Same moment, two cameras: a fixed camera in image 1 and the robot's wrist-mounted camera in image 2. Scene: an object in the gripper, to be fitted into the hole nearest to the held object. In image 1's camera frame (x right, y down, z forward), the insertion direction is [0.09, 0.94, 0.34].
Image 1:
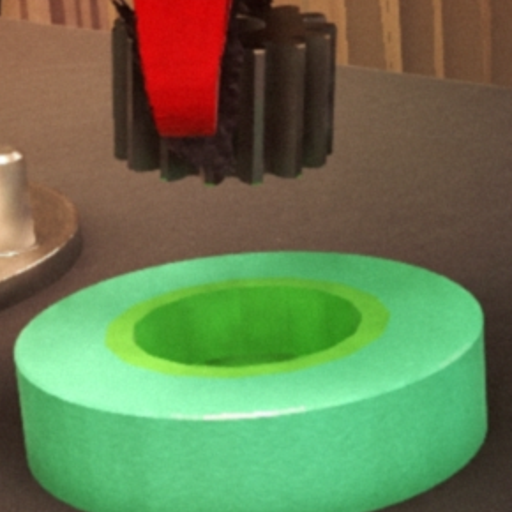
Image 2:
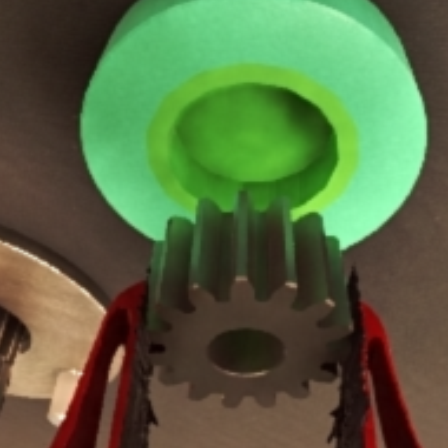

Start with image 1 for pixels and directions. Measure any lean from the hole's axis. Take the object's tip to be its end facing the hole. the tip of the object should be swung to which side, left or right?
right
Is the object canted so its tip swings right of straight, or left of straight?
Left
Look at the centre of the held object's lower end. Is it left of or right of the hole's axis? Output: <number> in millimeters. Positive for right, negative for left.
-2.0
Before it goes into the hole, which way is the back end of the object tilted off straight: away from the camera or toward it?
The back end is tilted 2° toward the camera.
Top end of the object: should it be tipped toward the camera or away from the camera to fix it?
away
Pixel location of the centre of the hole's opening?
[246, 324]
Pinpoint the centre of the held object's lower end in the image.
[222, 152]
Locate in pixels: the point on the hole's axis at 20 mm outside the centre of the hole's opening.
[238, 228]
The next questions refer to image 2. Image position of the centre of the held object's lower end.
[247, 263]
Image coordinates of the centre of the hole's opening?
[252, 155]
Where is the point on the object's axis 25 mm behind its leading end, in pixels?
[246, 352]
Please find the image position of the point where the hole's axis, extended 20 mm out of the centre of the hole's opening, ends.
[249, 208]
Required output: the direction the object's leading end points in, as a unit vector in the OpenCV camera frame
[0.05, -0.54, 0.84]
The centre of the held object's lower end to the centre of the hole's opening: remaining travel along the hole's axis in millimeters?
35.7 mm
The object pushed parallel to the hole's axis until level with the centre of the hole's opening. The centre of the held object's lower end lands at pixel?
[252, 161]
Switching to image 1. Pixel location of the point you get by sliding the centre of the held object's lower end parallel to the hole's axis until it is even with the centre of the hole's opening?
[236, 324]
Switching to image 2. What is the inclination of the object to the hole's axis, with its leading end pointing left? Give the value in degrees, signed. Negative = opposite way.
2
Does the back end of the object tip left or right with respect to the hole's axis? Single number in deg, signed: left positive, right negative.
-2
